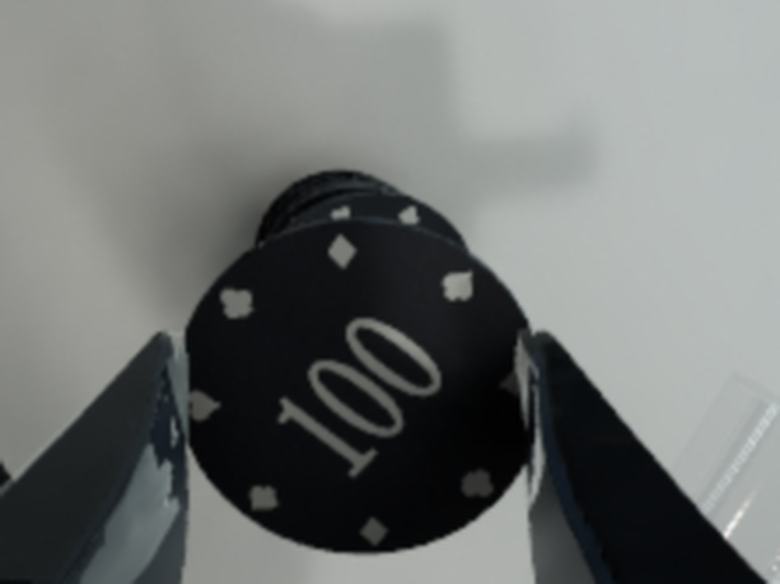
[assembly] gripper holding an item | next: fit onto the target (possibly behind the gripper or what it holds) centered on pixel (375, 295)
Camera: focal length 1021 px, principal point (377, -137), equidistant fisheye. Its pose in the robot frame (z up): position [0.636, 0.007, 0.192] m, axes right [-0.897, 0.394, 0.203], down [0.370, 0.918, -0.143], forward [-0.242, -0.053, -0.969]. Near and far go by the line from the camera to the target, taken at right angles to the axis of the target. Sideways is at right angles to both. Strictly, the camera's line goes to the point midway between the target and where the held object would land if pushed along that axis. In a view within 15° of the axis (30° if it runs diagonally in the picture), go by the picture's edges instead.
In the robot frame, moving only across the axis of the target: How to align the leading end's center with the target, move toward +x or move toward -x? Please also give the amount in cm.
-x, 1.12 cm

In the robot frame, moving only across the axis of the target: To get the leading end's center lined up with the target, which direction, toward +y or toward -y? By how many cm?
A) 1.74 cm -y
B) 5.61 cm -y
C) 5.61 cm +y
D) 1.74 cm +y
D

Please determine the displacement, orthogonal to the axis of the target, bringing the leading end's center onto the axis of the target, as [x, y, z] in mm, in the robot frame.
[-11.2, 17.4, 0.0]

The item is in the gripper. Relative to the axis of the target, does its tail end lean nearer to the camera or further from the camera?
Nearer

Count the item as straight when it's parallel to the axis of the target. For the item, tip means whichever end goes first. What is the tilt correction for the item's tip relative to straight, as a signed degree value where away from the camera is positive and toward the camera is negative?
-8°

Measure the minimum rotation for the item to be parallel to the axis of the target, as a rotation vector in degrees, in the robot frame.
[-7, -12, 0]

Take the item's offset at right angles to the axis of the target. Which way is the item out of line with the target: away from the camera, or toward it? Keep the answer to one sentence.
It is out of line toward the camera.

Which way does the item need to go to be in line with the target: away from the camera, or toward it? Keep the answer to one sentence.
It needs to go away from the camera.

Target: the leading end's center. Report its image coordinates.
(359, 388)

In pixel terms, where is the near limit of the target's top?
(319, 209)

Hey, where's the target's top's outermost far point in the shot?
(428, 374)

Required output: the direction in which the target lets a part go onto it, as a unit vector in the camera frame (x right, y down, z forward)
[-0.20, 0.14, 0.97]

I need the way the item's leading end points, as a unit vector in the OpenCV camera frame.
[0.04, 0.17, 0.98]

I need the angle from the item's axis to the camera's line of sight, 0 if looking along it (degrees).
20°

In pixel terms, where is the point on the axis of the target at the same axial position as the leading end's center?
(512, 465)

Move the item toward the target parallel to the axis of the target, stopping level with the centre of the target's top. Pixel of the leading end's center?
(279, 238)
